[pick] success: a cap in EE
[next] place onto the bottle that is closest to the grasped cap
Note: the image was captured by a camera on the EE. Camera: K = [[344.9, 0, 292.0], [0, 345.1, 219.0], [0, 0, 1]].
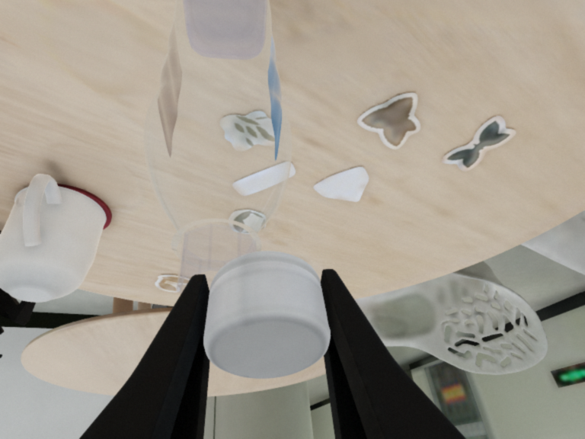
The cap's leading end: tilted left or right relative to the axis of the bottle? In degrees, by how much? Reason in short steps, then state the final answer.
Leading end at (266, 284)
20 mm back along its center line: (268, 346)
If it were straight, that would be at (269, 353)
The difference has a component of 2.4 px left
At about 3.83 px/mm, that's 2.4 / 3.83 = 0.6 mm
Its rear end leans asin(0.6 / 20) = 2° that way, so its leading end points right
Answer: 2° right
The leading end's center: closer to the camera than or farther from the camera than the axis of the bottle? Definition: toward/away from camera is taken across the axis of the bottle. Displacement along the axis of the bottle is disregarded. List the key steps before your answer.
Leading end at (266, 284), bottle at (217, 287)
Gap along the axis ≈ 6.4 mm
Pushed straight on, it lands at (265, 265)
Its miss has a component of 20.3 px closer to the camera
Scale that way ≈ 1.41 px/mm
Offset = 20.3 / 1.41 = 14.4 mm
Answer: closer
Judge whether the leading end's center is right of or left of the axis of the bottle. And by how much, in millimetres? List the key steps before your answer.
Leading end at (266, 284), bottle at (217, 287)
Gap along the axis ≈ 6.4 mm
Pushed straight on, it lands at (265, 265)
Its miss has a component of 48.0 px right
Scale that way ≈ 3.12 px/mm
Offset = 48.0 / 3.12 = 15.4 mm
Answer: 15.4 mm right
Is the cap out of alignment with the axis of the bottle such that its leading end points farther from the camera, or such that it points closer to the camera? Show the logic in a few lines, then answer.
If it were straight, the cap would be seen about 65° from end-on
It's seen about 51° from end-on
Its rear end leans 65 - 51 = 14° closer to the camera, so its leading end points farther from the camera
Answer: farther
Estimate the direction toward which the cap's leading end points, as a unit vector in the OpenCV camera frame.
[-0.09, -0.65, 0.76]
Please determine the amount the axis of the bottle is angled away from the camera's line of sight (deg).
65
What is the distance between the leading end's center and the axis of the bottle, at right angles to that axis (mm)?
21.1
